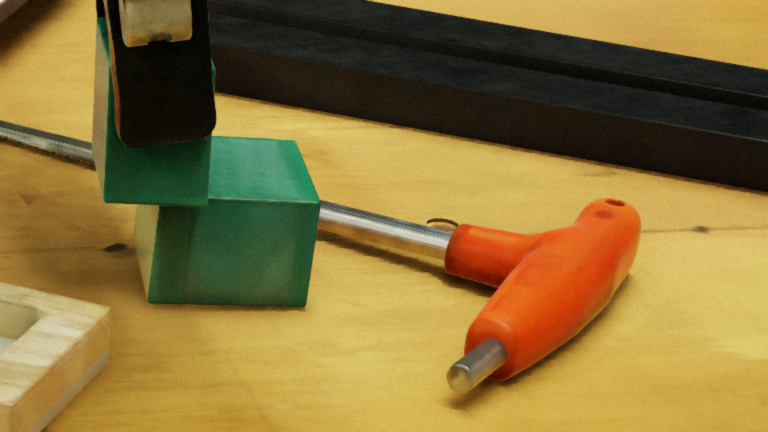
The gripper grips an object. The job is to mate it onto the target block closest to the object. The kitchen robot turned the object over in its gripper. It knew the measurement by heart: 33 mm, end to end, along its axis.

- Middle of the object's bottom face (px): [148, 179]
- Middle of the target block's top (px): [231, 165]
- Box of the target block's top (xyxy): [143, 131, 322, 200]
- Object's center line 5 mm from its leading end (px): [149, 159]
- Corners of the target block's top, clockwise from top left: [143, 131], [296, 137], [322, 200], [160, 194]
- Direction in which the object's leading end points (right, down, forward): [-0.12, 0.92, 0.37]
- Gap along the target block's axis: 0.04 cm
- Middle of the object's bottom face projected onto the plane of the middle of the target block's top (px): [147, 181]

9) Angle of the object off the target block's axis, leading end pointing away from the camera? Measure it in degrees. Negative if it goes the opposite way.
0

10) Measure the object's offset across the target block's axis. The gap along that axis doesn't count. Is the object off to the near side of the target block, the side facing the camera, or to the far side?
near

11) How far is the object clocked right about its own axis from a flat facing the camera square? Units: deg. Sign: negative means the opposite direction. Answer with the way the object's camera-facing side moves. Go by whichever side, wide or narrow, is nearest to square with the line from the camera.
8

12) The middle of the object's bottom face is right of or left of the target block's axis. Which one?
Left

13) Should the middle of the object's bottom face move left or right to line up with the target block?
Right

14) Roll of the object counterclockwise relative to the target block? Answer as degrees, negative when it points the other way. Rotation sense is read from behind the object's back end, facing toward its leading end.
1
